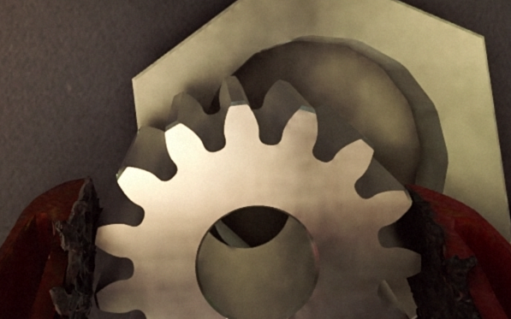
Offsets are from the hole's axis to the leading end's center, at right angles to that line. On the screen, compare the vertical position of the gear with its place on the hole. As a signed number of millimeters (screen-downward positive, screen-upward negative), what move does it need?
-6 mm

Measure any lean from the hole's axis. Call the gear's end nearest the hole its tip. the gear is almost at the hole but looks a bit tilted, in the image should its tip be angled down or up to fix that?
its tip should be angled down.

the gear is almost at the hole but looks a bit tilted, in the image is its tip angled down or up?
its tip is angled up.

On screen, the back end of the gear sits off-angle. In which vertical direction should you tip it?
Up

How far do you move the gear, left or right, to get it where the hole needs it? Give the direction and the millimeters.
14 mm right

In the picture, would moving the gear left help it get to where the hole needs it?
No

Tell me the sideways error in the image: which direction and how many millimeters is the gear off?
Left, 14 mm
